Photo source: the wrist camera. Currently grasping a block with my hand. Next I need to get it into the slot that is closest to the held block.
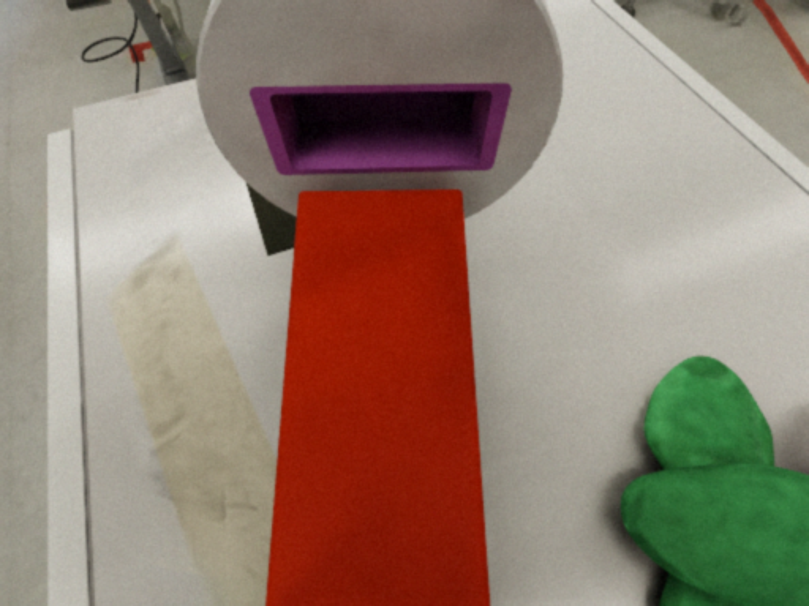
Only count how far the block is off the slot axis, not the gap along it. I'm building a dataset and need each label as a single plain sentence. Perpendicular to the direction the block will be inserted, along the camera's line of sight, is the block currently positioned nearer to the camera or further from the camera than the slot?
It is positioned further from the camera.
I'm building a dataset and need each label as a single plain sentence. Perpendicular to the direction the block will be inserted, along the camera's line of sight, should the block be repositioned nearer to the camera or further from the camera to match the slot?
It should be repositioned nearer to the camera.
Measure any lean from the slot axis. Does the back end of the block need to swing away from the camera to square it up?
No
